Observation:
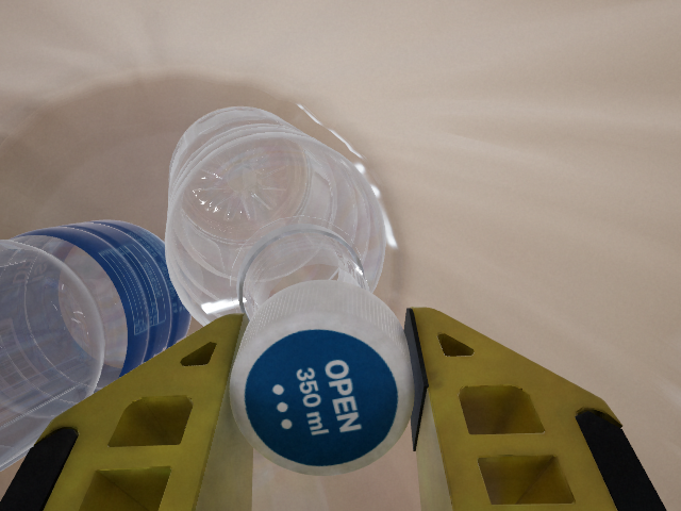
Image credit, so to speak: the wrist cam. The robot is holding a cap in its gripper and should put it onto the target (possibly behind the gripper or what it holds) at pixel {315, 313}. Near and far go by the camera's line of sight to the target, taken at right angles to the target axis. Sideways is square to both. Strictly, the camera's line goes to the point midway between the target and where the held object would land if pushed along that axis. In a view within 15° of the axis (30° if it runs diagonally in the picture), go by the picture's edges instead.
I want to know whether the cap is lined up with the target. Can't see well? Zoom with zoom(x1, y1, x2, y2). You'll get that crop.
zoom(210, 200, 460, 450)
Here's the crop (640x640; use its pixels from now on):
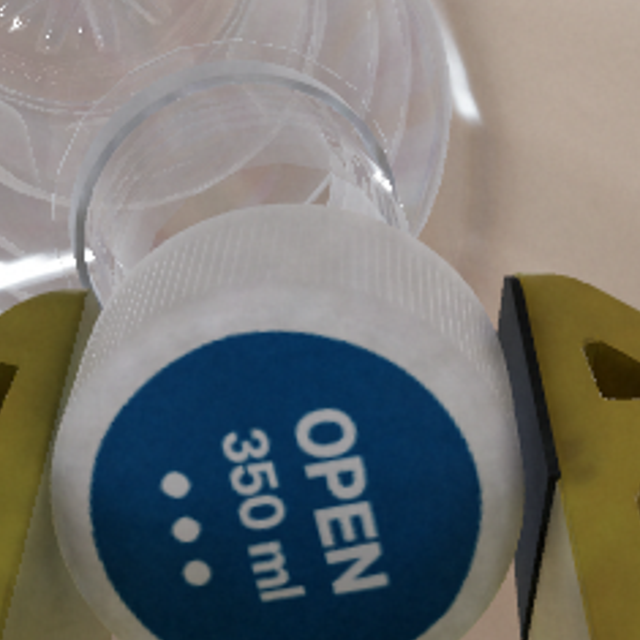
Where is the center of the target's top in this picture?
(271, 290)
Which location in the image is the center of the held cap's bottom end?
(294, 404)
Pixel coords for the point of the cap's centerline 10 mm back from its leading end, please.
(289, 474)
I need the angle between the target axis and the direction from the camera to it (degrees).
27
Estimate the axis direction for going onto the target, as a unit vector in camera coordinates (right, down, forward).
[-0.25, -0.31, 0.92]
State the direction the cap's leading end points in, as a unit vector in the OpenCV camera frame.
[0.01, -0.29, 0.96]
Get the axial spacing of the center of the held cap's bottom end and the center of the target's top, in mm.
20.2
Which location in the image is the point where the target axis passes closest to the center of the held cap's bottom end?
(332, 401)
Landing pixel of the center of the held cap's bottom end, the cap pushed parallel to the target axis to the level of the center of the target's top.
(239, 292)
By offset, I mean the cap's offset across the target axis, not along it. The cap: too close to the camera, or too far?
Too close
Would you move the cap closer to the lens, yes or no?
No
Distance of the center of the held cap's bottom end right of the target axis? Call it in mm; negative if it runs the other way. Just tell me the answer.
-2.5
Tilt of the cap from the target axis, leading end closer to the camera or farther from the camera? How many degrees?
8° farther
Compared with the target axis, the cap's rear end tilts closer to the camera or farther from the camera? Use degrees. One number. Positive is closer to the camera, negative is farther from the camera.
8
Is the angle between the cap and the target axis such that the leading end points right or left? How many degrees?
13° right
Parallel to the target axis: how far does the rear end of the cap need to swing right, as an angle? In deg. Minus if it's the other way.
13
